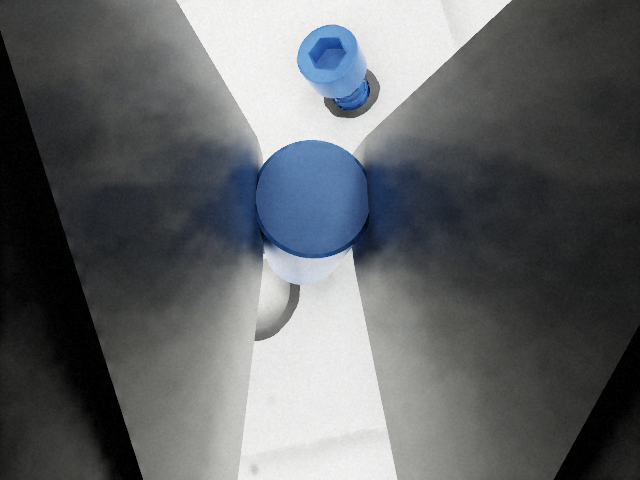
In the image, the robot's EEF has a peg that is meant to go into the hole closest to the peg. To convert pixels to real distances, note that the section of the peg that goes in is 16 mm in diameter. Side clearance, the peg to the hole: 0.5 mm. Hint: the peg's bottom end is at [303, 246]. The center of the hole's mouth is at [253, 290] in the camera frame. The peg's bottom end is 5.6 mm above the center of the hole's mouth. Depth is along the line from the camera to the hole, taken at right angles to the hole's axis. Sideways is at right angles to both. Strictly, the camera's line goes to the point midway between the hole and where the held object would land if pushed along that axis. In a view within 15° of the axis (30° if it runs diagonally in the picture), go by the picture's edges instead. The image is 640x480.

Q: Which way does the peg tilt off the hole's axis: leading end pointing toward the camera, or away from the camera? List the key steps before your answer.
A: Leading end at [303, 246]
30 mm back along its center line: [308, 223]
If it were straight, that would be at [244, 212]
The difference has a component of 57.8 px toward the camera
At about 5.56 px/mm, that's 57.8 / 5.56 = 10.4 mm
Its back end leans asin(10.4 / 30) = 20° that way, so its leading end points away from the camera
Answer: Away
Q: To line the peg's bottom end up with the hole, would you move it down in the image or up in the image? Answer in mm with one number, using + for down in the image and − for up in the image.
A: +12.8
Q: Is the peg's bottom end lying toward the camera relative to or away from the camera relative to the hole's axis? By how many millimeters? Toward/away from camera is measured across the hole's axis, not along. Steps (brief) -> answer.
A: Leading end at [303, 246], hole at [253, 290]
Gap along the axis ≈ 5.6 mm
Pushed straight in, it lands at [311, 251]
Its miss has a component of 37.9 px toward the camera
Scale that way ≈ 4.23 px/mm
Offset = 37.9 / 4.23 = 9.0 mm
Answer: Toward, 9.0 mm
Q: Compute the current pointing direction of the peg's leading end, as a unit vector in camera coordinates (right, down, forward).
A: [-0.05, 0.14, 0.99]
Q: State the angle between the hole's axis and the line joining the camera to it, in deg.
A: 24°
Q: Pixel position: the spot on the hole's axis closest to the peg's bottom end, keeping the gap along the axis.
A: [242, 287]
